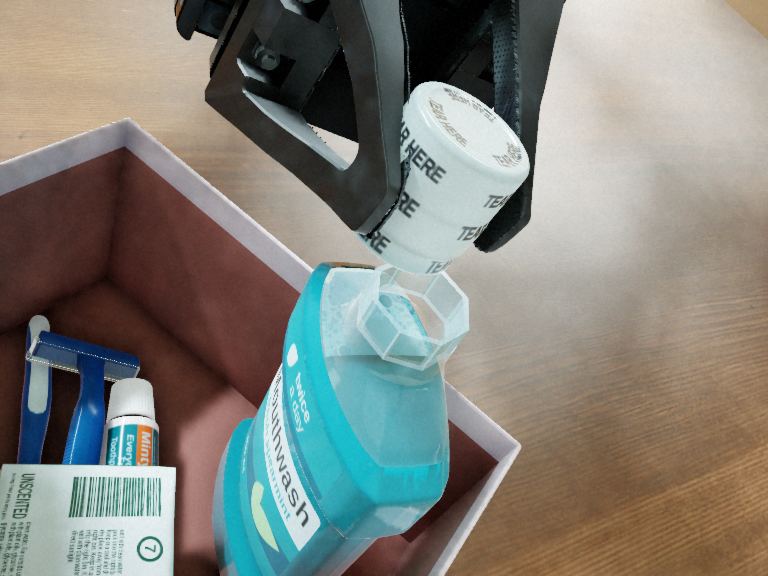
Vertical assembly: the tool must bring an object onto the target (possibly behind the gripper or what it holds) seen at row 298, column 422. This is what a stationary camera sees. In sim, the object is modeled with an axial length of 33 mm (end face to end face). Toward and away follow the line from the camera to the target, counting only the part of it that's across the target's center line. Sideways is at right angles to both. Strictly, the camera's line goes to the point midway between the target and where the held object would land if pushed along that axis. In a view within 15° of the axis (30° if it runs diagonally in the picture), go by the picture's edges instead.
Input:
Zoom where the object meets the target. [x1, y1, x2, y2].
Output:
[230, 30, 570, 370]
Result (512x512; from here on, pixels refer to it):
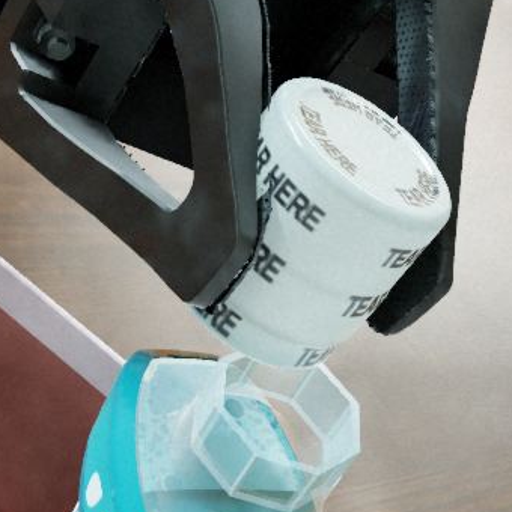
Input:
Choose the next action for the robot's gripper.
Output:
Swing the object's upper end 7° left and 8° towards the camera, pivoting on its bottom. Move the object 14.4 mm right and 9.8 mm towards the camera. Then guide it straight on.
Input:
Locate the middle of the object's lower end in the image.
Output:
(249, 297)
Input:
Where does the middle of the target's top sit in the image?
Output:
(289, 404)
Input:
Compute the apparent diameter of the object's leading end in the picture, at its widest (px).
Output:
196
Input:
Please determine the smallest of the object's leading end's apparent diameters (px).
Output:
104
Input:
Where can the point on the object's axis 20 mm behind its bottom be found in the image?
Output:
(320, 208)
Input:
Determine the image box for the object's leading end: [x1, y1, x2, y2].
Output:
[164, 226, 330, 374]
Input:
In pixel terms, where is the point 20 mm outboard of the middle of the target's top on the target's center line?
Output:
(345, 321)
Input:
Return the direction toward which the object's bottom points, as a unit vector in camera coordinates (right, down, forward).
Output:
[-0.52, 0.62, 0.59]
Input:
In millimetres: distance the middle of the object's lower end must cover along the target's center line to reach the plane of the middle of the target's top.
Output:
6.3 mm
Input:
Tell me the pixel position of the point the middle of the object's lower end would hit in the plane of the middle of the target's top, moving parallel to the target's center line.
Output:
(235, 323)
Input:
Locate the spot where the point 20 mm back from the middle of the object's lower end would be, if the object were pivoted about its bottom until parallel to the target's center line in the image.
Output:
(301, 206)
